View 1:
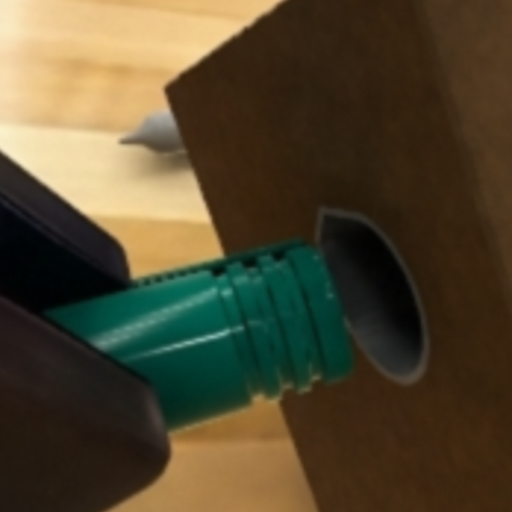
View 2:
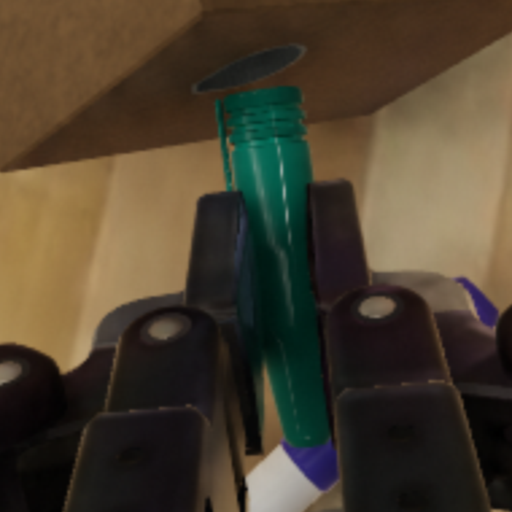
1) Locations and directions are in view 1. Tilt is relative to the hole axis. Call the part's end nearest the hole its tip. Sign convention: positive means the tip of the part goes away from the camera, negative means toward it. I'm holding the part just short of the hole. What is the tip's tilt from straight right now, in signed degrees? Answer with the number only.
-14.5

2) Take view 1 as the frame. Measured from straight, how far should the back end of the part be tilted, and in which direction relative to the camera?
14.5°, toward the camera

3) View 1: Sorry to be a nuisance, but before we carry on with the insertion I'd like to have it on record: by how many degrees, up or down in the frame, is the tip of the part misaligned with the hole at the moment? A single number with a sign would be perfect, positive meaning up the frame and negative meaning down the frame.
-4.5°

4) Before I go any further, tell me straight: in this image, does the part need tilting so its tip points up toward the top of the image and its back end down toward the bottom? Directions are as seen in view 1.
Yes

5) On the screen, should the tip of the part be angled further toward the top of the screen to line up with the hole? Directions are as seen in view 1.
Yes
